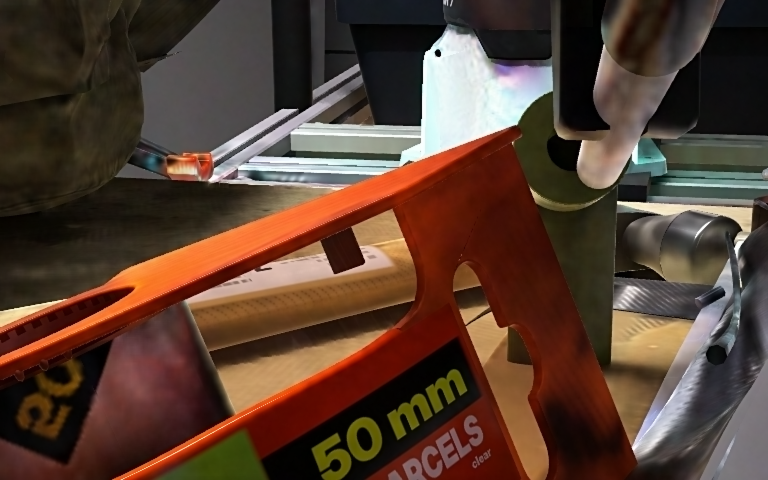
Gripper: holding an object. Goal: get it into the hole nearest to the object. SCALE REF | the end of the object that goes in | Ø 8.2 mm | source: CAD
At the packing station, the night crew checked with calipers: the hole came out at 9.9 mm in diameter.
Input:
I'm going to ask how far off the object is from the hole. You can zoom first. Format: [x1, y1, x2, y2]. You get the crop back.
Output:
[500, 80, 680, 260]
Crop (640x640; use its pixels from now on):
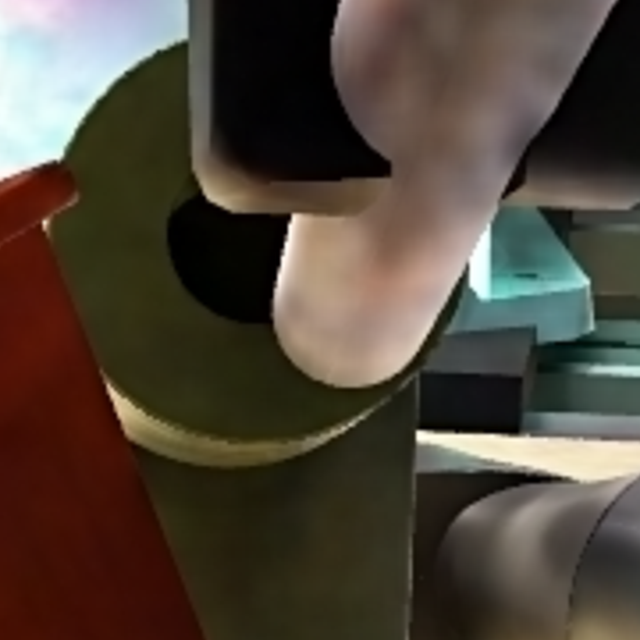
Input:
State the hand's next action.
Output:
Swing the object's rear end 2° right, pivoting on its leading end. Shift the object 4.3 mm left and 4.9 mm up in the image. Then guide it straight in.
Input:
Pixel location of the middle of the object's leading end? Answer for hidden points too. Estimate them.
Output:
[350, 311]
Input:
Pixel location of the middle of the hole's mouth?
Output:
[258, 233]
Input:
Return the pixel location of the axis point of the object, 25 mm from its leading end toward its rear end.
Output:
[372, 253]
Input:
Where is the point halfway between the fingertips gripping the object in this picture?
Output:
[428, 184]
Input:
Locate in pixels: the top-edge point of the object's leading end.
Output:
[350, 233]
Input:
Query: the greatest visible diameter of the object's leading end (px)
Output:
158
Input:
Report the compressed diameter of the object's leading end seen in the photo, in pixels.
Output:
153
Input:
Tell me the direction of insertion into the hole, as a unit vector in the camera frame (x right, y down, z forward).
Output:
[0.08, 0.03, 1.00]
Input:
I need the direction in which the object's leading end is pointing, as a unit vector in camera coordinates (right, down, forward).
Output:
[0.12, 0.05, 0.99]
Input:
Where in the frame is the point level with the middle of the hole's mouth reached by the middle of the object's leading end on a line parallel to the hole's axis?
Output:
[338, 322]
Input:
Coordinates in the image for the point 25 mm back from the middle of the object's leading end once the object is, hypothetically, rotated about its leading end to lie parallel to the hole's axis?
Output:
[395, 267]
